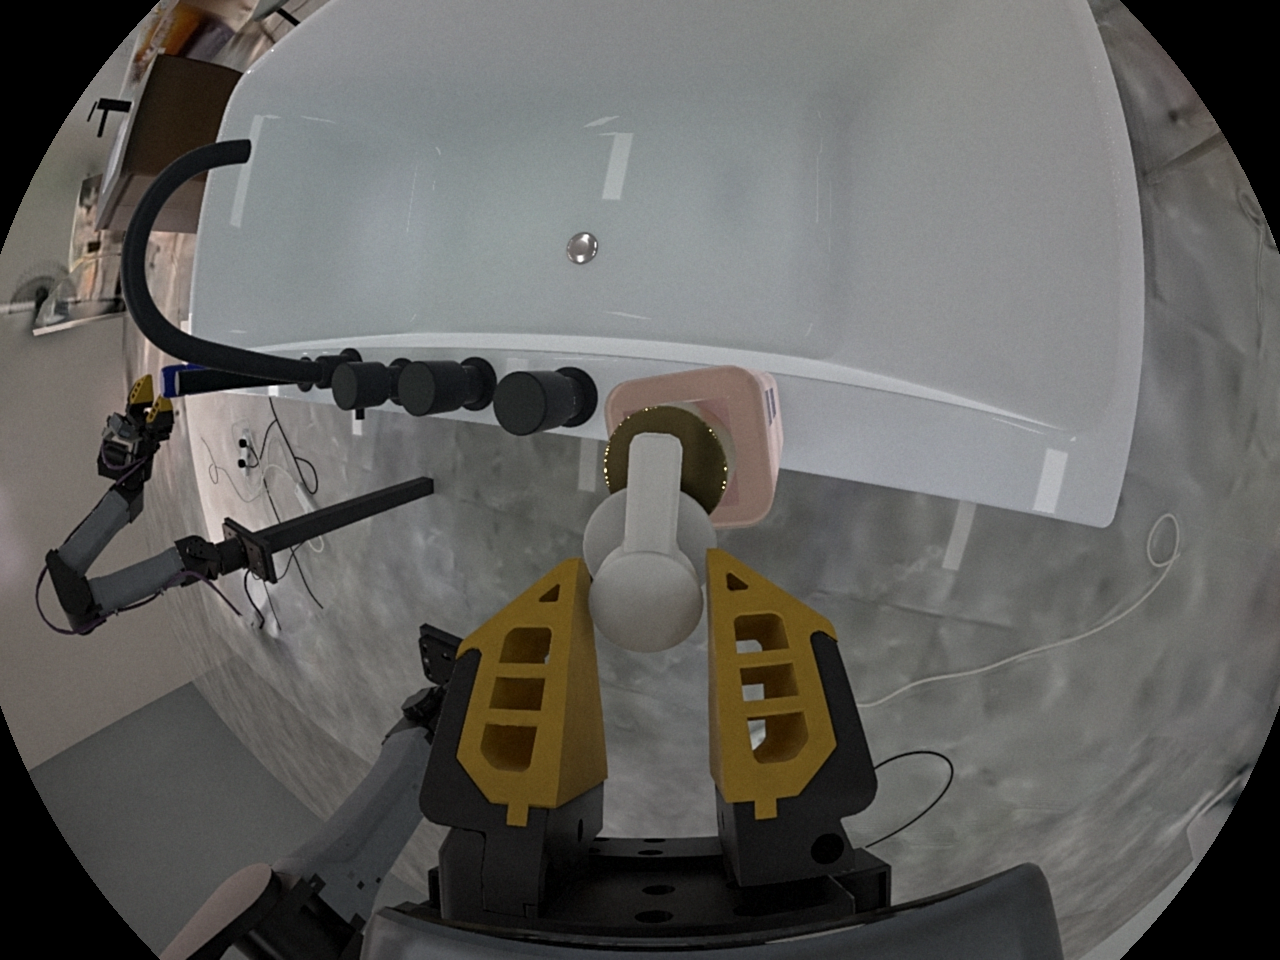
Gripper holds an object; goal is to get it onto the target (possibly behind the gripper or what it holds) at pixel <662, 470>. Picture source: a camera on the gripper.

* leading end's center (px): (649, 548)
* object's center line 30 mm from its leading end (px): (646, 591)
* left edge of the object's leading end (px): (583, 546)
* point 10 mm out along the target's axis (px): (653, 477)
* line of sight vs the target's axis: 20°
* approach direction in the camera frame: [0.32, -0.22, 0.92]
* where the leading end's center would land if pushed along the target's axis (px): (657, 539)

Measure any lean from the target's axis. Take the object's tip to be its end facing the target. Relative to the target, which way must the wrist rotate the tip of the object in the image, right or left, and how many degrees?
Right, 16 degrees

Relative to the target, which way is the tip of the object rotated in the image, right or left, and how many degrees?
Left, 16 degrees

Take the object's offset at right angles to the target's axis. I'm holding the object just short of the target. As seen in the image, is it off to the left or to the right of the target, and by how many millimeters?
To the left, 1.5 mm

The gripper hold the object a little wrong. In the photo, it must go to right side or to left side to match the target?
Right side

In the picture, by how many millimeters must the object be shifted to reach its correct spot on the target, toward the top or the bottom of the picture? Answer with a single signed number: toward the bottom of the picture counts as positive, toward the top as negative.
-23.4 mm
